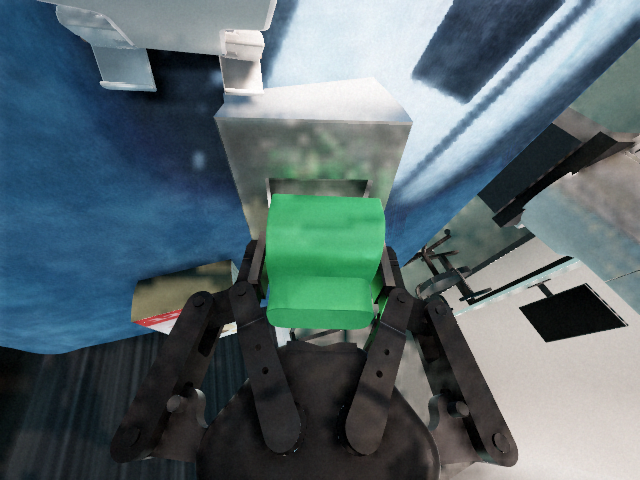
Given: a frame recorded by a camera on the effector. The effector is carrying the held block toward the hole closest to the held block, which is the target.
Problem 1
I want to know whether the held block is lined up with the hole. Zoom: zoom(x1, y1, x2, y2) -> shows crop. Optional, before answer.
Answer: zoom(210, 100, 410, 300)
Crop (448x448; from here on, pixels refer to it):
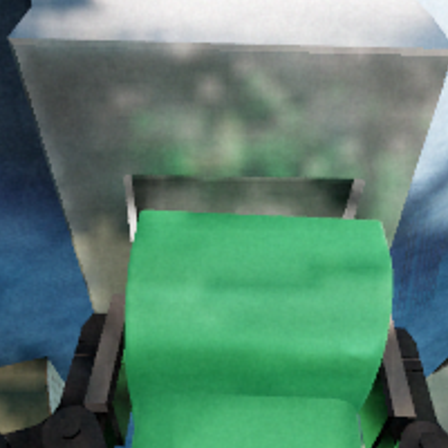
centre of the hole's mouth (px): [237, 261]
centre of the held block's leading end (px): [249, 292]
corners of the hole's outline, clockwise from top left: [112, 174], [365, 178], [329, 325], [143, 323]
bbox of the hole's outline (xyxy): [112, 174, 365, 325]
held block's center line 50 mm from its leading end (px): [248, 438]
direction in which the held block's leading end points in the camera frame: [0.01, -0.76, 0.65]
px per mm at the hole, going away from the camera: 2.3
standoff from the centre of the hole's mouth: 9.2 mm
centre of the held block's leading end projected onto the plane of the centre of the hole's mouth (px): [249, 271]
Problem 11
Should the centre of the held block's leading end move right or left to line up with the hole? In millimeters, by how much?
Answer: left, 3.7 mm
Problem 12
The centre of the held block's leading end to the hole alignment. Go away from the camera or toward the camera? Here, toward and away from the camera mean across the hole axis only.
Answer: toward
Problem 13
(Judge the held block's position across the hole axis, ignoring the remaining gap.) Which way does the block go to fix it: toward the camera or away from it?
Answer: Toward the camera, 4.5 mm.
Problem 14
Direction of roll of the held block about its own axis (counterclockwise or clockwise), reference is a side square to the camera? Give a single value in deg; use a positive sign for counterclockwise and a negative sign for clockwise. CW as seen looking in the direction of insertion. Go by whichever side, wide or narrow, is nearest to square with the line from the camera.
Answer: -3
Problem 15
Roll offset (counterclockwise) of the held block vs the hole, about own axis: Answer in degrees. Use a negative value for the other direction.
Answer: -1
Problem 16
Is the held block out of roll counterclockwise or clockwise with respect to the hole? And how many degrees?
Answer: clockwise, 1 degree
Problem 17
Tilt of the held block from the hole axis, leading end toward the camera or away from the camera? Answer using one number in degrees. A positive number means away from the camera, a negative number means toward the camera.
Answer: 0
